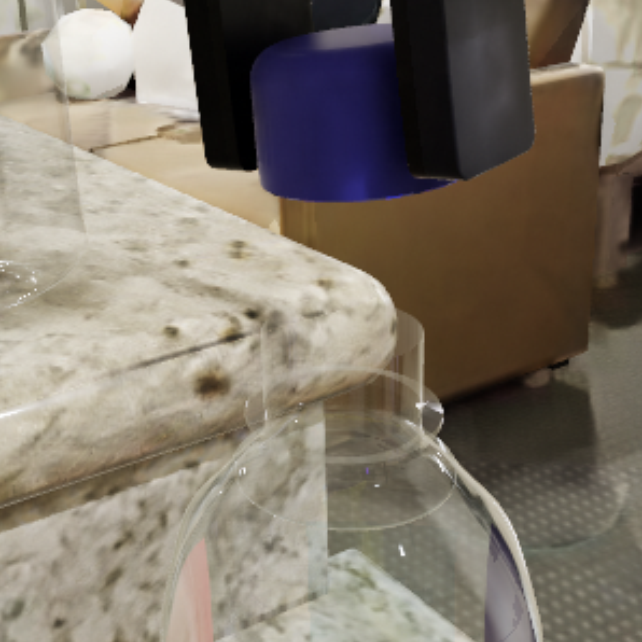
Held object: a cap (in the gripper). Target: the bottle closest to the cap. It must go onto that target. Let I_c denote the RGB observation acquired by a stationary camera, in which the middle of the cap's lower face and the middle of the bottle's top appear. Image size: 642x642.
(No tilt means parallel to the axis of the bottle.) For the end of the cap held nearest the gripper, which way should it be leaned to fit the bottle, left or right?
right

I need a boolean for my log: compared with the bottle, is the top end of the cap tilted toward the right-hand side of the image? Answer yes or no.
no

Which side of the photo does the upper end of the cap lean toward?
The left.

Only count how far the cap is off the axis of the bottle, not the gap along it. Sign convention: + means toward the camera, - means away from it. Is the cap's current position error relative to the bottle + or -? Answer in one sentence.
The error is +.

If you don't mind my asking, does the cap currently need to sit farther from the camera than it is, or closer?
farther

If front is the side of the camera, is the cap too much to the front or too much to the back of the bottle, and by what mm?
Too much to the front, 4 mm.

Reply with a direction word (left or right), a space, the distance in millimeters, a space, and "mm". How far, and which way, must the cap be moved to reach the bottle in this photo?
left 4 mm

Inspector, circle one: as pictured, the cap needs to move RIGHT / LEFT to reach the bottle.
Left
